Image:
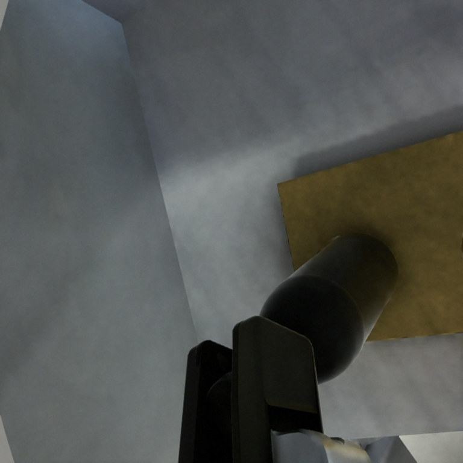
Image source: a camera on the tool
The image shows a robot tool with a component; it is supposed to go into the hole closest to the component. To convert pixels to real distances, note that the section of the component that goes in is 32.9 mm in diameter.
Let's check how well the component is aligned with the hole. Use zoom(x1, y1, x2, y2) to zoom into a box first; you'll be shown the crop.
zoom(243, 120, 463, 340)
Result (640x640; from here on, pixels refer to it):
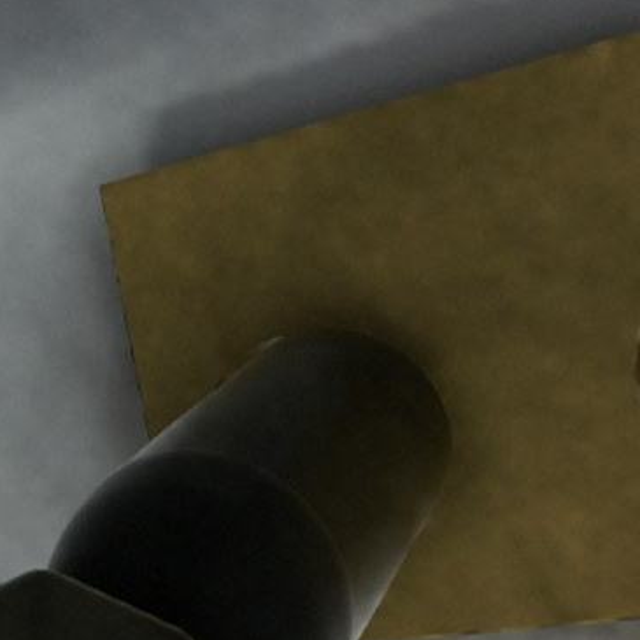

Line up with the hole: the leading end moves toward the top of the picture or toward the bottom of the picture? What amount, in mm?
3.1 mm down

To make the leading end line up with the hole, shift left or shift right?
left

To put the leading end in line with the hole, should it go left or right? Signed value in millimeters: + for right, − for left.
-6.8

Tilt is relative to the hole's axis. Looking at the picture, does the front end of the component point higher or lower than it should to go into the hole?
higher

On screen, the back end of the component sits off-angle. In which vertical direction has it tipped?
Down
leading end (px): [340, 432]
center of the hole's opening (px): [308, 447]
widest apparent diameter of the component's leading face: 227 px
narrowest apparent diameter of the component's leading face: 200 px
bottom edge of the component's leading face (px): [347, 536]
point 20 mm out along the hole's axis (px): [272, 458]
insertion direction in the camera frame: [0.49, 0.00, 0.87]
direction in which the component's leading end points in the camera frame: [0.50, -0.24, 0.83]
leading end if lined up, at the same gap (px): [293, 452]
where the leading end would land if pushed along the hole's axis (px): [354, 428]
